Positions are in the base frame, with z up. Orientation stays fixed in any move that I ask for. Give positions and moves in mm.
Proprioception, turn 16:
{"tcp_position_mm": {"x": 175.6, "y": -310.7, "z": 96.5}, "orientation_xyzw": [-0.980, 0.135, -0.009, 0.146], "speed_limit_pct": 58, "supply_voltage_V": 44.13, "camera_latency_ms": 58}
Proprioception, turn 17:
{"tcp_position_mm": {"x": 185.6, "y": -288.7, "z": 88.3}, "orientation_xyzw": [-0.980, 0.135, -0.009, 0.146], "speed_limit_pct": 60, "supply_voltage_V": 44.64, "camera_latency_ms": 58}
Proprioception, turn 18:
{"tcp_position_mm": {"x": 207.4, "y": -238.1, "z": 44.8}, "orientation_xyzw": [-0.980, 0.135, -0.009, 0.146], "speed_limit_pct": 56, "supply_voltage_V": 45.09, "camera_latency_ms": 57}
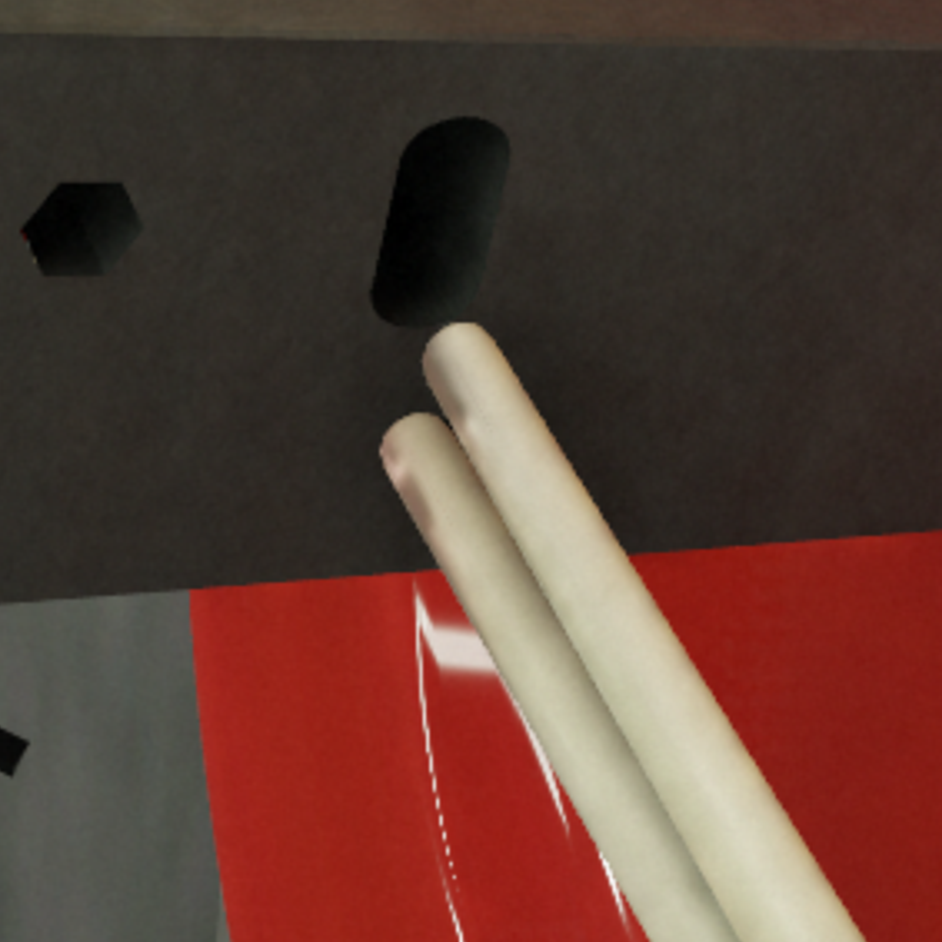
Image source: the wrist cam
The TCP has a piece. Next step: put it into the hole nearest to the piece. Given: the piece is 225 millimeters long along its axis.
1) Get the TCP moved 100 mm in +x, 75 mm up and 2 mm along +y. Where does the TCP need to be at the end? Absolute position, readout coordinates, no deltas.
{"x": 307.4, "y": -236.1, "z": 119.8}
